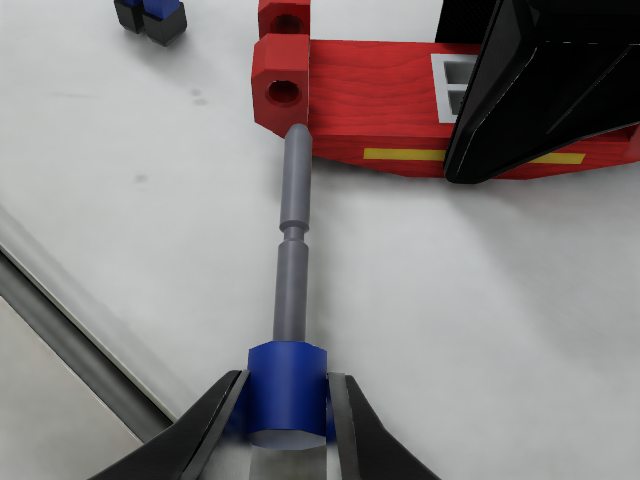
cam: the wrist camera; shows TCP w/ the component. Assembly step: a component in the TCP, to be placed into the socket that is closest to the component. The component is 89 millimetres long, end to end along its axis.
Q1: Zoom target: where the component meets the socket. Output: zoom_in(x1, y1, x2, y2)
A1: zoom_in(160, 0, 440, 280)
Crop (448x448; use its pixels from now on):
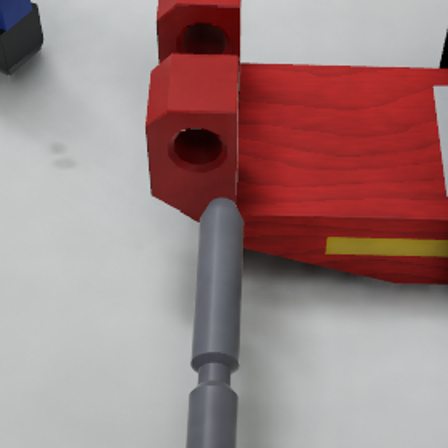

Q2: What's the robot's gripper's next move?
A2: Move the component 4.9 mm left and 7.4 mm closer to the camera. Then slide it straight in.

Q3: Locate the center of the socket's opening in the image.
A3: (203, 44)

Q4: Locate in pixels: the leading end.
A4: (222, 205)

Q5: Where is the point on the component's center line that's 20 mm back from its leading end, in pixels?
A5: (218, 295)

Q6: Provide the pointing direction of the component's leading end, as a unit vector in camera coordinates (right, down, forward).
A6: [0.02, -0.86, 0.51]

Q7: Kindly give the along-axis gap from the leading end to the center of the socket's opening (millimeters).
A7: 34.7

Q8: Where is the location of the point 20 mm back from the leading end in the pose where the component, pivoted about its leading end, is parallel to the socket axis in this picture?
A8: (219, 293)

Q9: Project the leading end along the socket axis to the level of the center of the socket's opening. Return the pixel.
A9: (227, 75)
